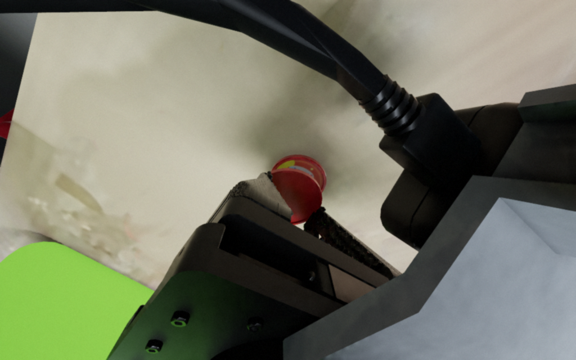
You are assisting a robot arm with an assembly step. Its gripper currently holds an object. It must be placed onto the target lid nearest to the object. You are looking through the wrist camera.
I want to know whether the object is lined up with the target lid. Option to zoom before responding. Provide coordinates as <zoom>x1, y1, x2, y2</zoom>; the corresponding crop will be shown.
<zoom>220, 90, 380, 250</zoom>
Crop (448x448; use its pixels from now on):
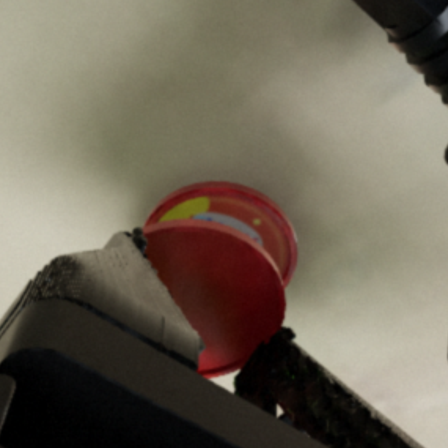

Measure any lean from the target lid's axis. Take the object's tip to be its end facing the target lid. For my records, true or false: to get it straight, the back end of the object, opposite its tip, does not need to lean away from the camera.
False

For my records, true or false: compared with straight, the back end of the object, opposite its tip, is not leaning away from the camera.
True

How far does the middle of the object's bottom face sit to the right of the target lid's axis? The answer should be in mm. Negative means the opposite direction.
-7

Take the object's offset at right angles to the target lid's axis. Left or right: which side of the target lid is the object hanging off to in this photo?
left

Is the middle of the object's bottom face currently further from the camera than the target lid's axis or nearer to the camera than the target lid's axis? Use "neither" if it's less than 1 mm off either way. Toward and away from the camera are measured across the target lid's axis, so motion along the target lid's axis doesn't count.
nearer
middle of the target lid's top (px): (217,258)
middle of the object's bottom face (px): (189,299)
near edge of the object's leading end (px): (197,217)
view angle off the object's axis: 37°
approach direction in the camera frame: [0.09, -0.59, 0.80]
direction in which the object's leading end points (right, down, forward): [0.03, -0.54, 0.84]
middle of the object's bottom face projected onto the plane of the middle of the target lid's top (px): (198,236)
